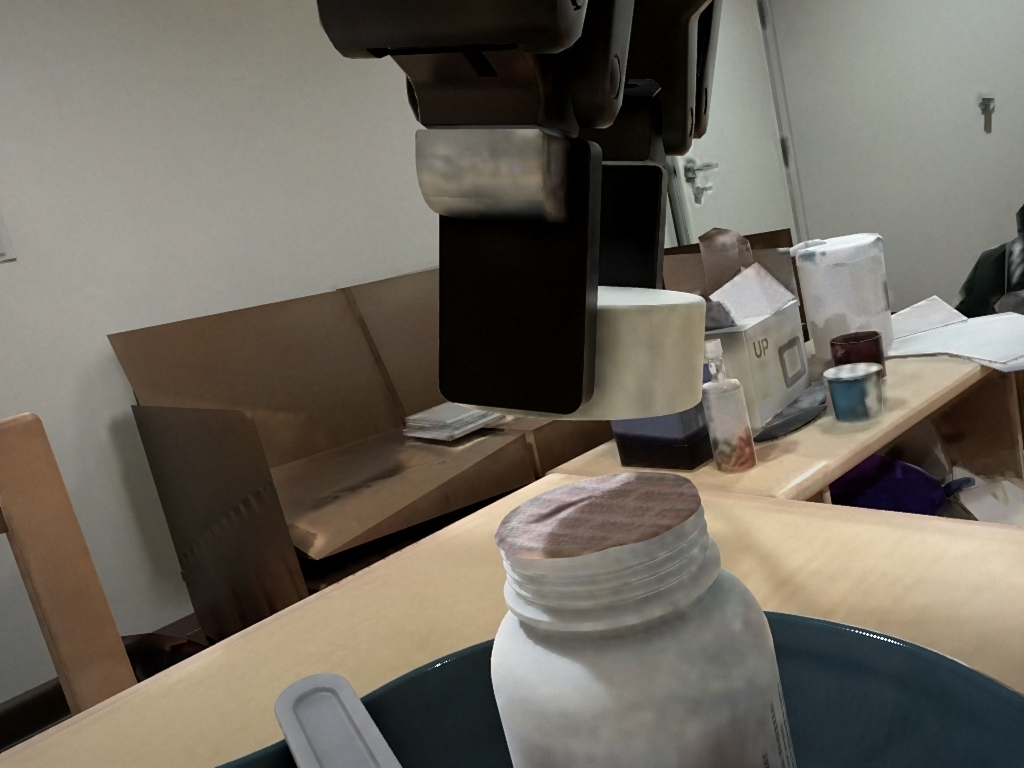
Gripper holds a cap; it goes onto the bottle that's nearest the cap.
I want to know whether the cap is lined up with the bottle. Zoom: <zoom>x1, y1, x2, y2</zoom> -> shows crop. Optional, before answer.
<zoom>410, 250, 800, 640</zoom>
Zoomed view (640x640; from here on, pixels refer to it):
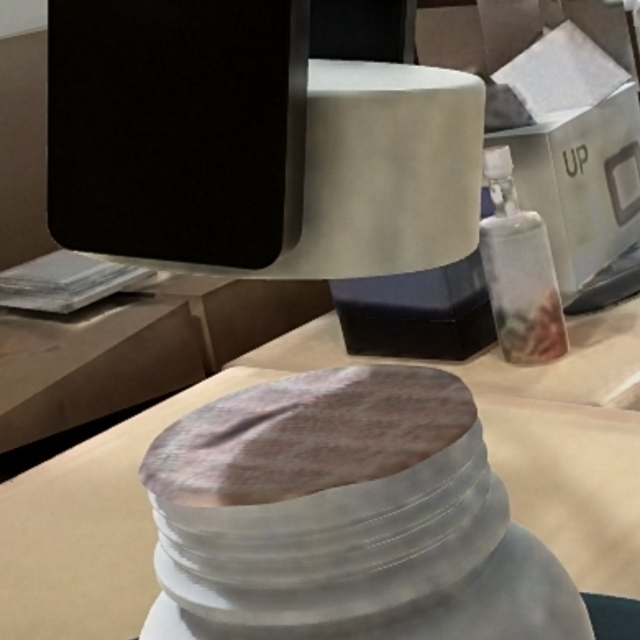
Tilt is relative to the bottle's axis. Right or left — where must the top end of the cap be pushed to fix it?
It must be pushed to the left.
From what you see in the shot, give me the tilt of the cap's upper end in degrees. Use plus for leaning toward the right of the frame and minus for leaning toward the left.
14°
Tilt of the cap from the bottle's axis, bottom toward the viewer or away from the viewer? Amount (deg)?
1° toward
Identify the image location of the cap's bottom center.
(261, 233)
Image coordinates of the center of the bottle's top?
(308, 425)
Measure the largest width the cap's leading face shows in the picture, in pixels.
428
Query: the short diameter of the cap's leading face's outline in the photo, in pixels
81
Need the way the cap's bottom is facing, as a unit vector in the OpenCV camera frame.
[-0.02, 0.98, 0.18]
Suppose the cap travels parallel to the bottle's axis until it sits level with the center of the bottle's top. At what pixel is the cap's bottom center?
(304, 427)
